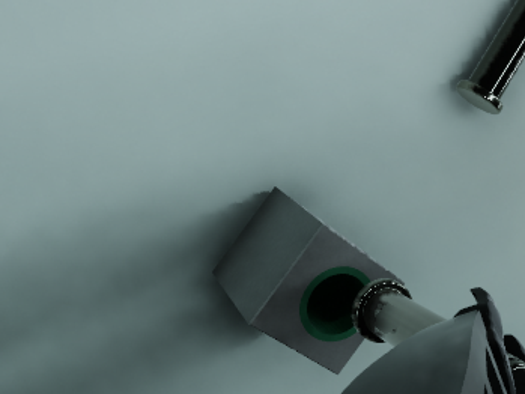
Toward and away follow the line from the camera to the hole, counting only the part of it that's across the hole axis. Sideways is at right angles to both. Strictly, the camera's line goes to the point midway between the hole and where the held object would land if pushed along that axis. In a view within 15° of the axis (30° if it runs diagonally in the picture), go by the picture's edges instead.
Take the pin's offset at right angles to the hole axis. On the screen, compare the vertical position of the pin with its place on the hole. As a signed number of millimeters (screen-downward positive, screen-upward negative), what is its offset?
-6.7 mm
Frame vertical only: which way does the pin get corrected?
Toward the bottom
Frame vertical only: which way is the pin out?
Toward the top
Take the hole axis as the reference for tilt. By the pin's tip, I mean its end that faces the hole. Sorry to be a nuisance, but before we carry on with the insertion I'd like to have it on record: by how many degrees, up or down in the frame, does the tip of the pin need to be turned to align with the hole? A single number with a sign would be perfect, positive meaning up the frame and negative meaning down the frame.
+5°
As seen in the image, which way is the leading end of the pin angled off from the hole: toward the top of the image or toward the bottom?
bottom
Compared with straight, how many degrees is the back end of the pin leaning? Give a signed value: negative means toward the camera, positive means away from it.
-6°
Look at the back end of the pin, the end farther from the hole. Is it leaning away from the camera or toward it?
Toward it
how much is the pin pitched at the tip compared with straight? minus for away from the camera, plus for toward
-6°
